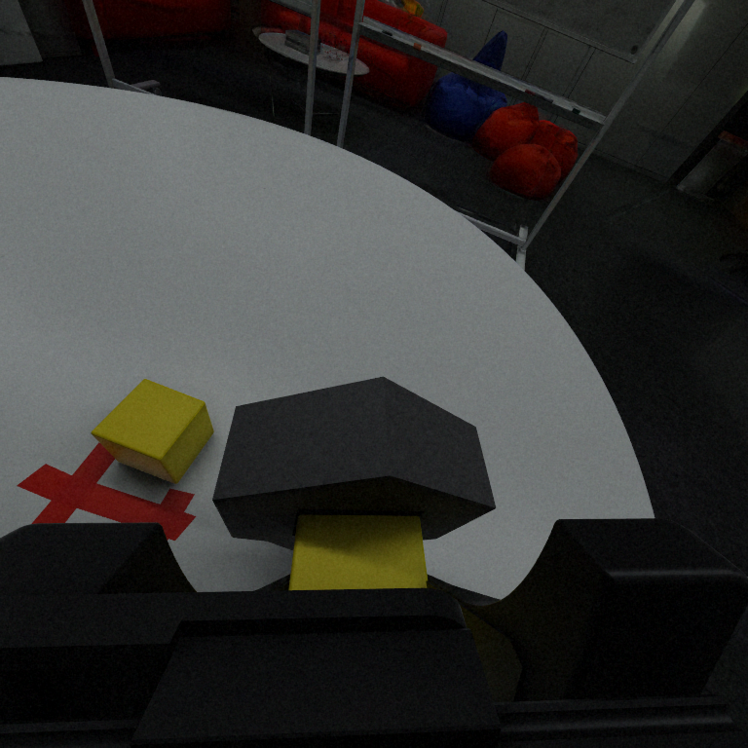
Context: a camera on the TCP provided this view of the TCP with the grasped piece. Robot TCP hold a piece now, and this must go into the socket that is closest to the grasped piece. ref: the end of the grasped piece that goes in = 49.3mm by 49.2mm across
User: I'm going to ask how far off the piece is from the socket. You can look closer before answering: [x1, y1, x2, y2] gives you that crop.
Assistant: [220, 400, 480, 660]
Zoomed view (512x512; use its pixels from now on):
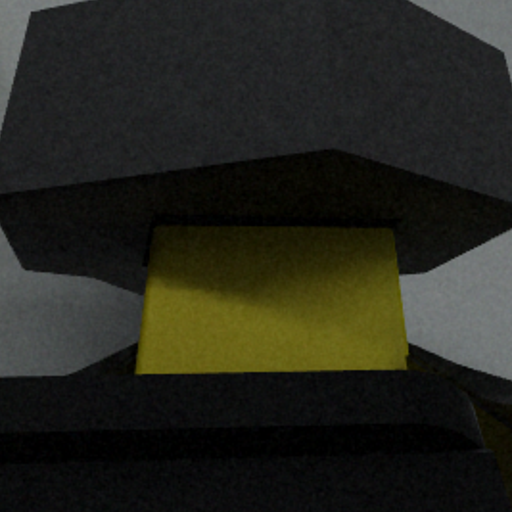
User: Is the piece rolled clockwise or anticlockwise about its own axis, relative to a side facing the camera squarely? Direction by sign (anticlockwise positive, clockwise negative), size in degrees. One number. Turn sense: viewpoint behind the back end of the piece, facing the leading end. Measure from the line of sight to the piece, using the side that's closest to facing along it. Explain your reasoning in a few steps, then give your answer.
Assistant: Across its leading end, its midline runs from [154, 264] to [368, 266]
Square to the camera, that would run from [155, 268] to [369, 262]
So it's rolled about 6° clockwise
=> -6
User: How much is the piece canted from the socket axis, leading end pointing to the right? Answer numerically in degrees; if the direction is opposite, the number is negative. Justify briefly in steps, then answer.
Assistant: Leading end at [263, 265]
20 mm back along its center line: [263, 367]
If it were straight, that would be at [263, 369]
The difference has a component of 0.3 px to the left
At about 4.78 px/mm, that's 0.3 / 4.78 = 0.1 mm
Its back end leans asin(0.1 / 20) = 0° that way
=> 0
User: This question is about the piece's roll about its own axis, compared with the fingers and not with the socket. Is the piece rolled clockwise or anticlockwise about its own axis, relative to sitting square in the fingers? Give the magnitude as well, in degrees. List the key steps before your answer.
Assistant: Across its leading end, its midline runs from [154, 264] to [368, 266]
Square in the fingers, that would run from [155, 268] to [369, 262]
So it's rolled about 6° clockwise
=> Clockwise, 6°
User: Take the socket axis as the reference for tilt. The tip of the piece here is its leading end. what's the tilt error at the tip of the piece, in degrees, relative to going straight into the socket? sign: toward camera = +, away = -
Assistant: -8°
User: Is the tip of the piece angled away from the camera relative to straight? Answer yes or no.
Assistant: yes
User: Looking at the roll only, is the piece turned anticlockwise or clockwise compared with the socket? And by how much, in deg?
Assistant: Anticlockwise, 5°
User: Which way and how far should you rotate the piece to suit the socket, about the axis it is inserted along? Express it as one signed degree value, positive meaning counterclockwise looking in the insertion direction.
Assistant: -5°
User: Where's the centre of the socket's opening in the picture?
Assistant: [260, 245]
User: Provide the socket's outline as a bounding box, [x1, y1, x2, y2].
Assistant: [141, 213, 403, 268]
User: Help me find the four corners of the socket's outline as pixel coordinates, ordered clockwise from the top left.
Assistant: [152, 213], [403, 219], [336, 268], [141, 267]
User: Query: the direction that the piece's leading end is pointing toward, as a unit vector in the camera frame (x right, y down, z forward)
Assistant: [-0.04, -0.71, 0.70]
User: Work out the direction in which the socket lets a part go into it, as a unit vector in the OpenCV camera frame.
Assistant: [-0.04, -0.80, 0.60]
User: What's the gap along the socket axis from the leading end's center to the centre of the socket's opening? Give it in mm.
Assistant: 4.1 mm
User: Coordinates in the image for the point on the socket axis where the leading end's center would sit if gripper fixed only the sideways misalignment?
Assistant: [259, 265]
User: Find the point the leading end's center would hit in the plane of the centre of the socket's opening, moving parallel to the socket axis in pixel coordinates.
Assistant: [263, 246]
